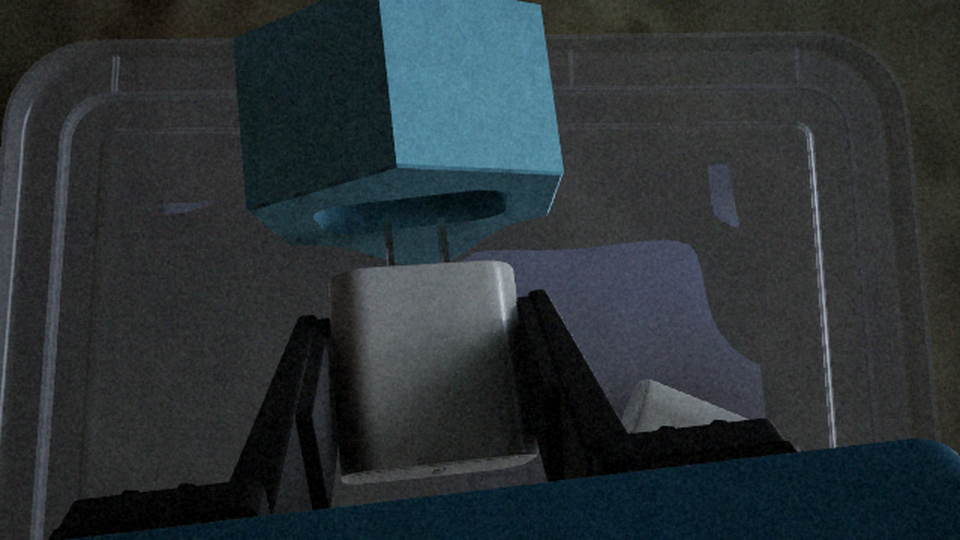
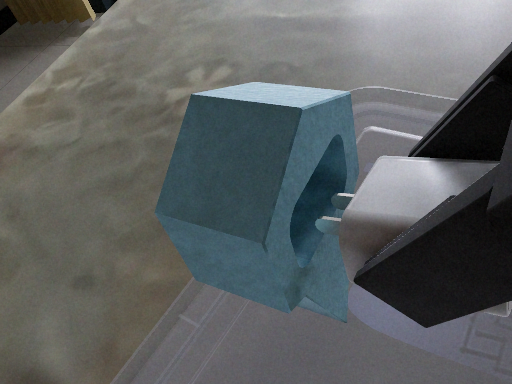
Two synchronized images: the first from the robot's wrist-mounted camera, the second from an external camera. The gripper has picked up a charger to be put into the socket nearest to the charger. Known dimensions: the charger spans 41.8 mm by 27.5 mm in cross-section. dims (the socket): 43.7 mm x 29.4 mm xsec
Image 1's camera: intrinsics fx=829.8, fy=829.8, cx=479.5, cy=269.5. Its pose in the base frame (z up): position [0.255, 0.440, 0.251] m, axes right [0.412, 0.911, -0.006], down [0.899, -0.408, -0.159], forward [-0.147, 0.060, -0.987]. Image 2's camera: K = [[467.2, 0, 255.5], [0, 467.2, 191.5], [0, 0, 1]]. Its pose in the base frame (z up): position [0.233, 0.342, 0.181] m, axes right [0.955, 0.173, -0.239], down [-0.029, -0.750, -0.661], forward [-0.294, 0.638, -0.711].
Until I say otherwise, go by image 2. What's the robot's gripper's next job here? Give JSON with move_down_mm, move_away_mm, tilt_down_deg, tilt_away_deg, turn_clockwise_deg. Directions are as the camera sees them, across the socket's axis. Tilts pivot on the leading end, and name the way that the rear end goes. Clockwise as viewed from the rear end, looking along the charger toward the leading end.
{"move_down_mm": -3.6, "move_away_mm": -4.3, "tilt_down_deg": 5, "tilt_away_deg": 7, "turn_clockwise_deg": -10}
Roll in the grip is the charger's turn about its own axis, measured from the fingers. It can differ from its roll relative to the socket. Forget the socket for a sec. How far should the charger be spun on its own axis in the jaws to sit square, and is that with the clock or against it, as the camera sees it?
8 degrees against the clock
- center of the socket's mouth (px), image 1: [412, 213]
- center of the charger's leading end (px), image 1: [413, 220]
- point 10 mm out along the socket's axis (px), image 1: [417, 255]
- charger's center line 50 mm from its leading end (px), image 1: [434, 431]
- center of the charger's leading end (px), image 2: [324, 211]
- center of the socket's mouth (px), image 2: [321, 200]
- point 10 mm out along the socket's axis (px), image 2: [350, 206]
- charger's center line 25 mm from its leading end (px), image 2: [396, 221]
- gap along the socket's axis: 0.3 mm
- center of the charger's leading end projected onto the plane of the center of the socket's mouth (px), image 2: [323, 211]
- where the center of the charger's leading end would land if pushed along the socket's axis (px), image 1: [413, 219]
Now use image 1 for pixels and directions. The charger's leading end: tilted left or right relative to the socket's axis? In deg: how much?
0°
